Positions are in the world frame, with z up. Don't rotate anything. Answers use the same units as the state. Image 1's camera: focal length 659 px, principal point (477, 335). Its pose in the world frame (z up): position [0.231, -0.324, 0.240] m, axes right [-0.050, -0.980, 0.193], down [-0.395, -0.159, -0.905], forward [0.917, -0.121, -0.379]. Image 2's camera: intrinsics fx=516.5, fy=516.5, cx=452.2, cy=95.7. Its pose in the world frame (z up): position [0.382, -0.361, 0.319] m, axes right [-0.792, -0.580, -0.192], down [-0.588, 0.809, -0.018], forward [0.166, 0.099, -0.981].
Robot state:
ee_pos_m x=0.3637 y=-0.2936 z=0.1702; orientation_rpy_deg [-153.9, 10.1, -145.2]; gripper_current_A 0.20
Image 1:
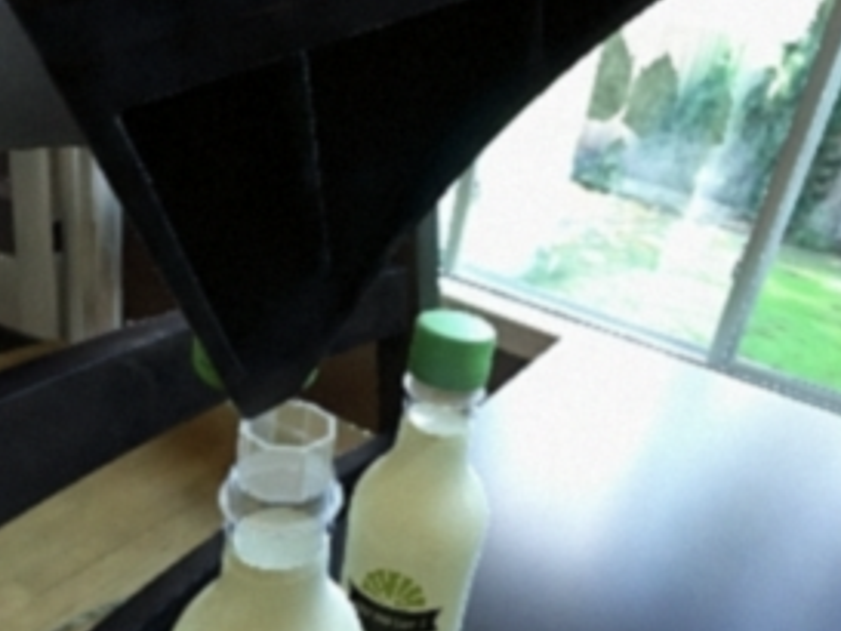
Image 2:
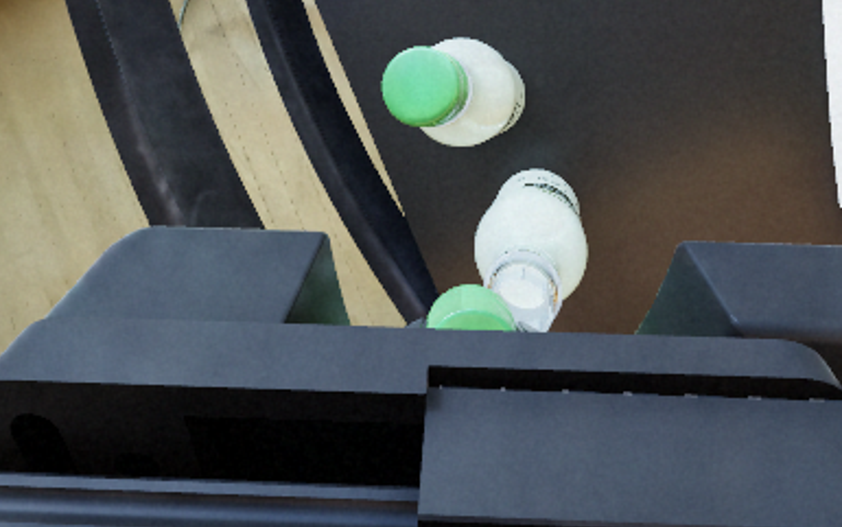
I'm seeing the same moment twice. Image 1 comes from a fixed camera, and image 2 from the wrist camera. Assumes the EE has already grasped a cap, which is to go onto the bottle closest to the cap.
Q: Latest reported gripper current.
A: 0.20 A

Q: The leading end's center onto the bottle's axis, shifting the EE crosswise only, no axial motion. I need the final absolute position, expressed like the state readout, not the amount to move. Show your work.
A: Now at x=0.3637 y=-0.2936 z=0.1702
Move by x=-0.0092 y=-0.0098 z=0.0000
x: 0.3637 - 0.0092 = 0.3545
y: -0.2936 - 0.0098 = -0.3034
z: 0.1702 + 0.0000 = 0.1702
=> x=0.3545 y=-0.3034 z=0.1702

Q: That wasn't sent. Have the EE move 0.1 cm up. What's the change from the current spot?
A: x=0.0000 y=0.0000 z=0.0010
